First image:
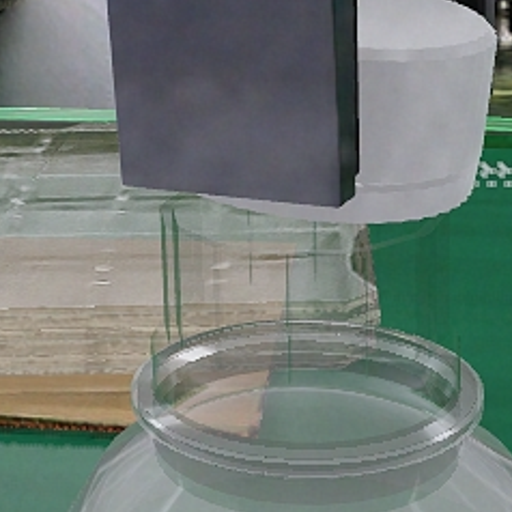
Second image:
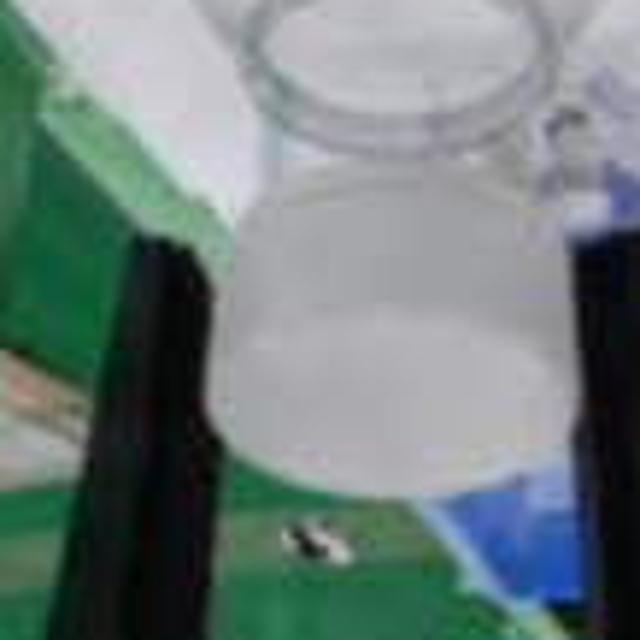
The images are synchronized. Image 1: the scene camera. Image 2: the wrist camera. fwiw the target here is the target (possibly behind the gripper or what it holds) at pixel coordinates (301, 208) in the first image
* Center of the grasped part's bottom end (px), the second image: [395, 268]

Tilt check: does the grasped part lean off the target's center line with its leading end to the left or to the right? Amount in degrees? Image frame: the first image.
8° left

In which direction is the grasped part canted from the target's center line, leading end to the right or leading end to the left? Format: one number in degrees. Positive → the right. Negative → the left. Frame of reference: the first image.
-8
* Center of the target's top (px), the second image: [400, 225]
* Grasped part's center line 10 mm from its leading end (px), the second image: [394, 346]
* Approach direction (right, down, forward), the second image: [-0.01, -0.82, 0.57]

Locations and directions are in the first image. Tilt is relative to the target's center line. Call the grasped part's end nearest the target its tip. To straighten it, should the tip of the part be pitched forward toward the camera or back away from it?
The tip should be pitched forward toward the camera.
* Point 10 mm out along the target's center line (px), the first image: [300, 124]
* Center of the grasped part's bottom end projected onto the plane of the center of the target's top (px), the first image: [304, 207]
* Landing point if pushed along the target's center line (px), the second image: [395, 225]

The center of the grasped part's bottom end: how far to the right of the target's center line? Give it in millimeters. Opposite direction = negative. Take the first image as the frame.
0
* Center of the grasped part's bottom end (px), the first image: [303, 162]

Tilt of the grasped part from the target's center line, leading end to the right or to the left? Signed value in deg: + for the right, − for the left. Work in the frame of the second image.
1

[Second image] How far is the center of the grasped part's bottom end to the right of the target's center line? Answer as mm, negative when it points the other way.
-1

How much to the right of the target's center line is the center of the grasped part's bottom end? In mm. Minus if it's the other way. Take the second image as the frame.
-1
